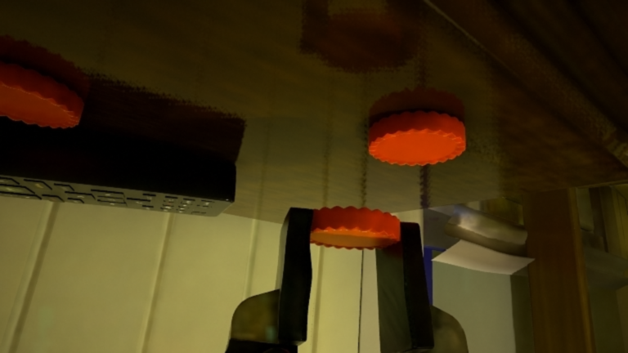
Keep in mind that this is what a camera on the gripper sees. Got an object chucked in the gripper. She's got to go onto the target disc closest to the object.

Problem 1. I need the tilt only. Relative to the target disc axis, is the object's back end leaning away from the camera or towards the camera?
towards
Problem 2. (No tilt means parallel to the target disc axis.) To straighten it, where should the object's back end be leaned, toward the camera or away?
It should be leaned away from the camera.
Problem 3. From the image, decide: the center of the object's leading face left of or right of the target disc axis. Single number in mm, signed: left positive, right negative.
21
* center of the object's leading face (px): (350, 220)
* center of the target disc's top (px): (415, 150)
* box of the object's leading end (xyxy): [302, 205, 399, 231]
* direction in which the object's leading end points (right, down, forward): [0.07, -0.93, 0.37]
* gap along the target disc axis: 25 mm
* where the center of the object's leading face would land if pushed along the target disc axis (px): (353, 149)
